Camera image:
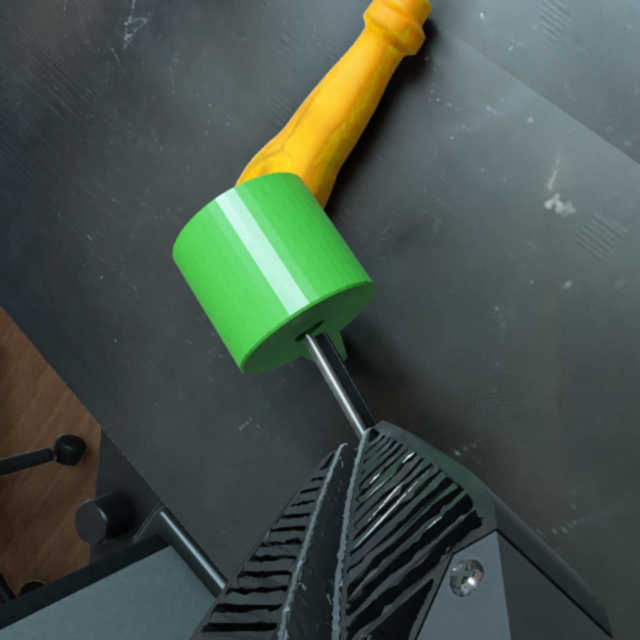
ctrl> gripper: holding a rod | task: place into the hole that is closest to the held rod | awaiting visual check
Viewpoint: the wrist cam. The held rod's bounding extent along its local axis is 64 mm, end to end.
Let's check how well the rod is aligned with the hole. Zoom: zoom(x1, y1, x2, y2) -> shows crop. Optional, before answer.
zoom(220, 260, 390, 430)
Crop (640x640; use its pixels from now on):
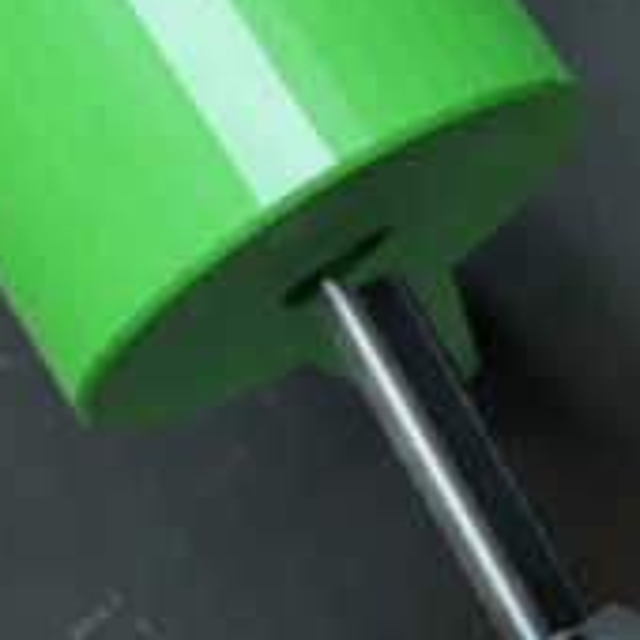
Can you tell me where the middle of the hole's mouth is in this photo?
(339, 268)
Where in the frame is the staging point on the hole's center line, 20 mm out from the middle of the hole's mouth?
(521, 549)
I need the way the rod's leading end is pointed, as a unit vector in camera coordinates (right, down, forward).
[-0.48, -0.84, 0.24]
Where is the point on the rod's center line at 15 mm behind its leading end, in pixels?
(478, 502)
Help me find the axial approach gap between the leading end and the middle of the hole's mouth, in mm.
2.6
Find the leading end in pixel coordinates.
(347, 271)
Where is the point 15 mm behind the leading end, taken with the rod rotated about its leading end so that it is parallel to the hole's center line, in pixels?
(491, 494)
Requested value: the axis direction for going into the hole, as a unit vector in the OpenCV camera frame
[-0.53, -0.81, 0.24]
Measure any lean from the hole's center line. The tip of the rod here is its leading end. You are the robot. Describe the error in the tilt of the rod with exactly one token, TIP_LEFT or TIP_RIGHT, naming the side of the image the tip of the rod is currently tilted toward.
TIP_RIGHT
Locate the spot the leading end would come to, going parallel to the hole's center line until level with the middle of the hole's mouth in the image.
(322, 233)
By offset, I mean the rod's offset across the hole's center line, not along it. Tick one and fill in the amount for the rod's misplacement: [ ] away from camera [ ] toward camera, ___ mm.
Toward camera, 9.2 mm
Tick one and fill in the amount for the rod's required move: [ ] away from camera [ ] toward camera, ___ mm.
Away from camera, 9.2 mm
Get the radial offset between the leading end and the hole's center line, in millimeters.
9.2
